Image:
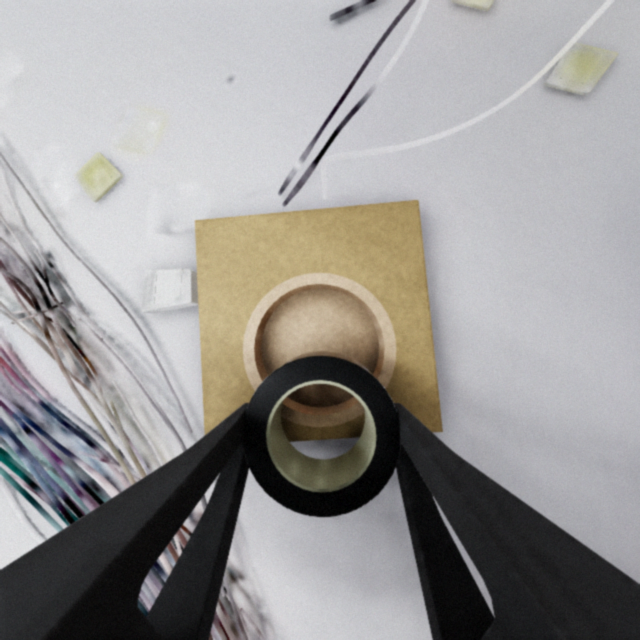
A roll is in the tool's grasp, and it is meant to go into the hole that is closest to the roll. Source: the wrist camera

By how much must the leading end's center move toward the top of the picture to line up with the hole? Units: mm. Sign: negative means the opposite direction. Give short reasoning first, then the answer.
Leading end at (322,416), hole at (318,348)
Gap along the axis ≈ 3.2 mm
Pushed straight in, it lands at (322,413)
Its miss has a component of 65.3 px toward the bottom of the picture
Scale that way ≈ 2.21 px/mm
Offset = 65.3 / 2.21 = 29.5 mm
=> 29.5

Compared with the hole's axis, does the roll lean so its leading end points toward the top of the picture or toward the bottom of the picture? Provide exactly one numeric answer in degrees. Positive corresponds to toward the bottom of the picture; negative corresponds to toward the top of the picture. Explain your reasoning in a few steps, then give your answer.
Leading end at (322,416)
20 mm back along its center line: (320,434)
If it were straight, that would be at (321,433)
The difference has a component of 1.1 px toward the bottom of the picture
At about 2.83 px/mm, that's 1.1 / 2.83 = 0.4 mm
Its tail end leans asin(0.4 / 20) = 1° that way, so its leading end points toward the top of the picture
=> -1
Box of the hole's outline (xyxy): [254, 284, 384, 414]
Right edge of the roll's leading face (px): (388,416)
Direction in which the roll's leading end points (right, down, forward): [0.04, 0.04, 1.00]
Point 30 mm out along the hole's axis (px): (315,353)
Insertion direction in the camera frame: [0.03, 0.06, 1.00]
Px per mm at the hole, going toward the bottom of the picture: 2.2
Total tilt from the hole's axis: 1°
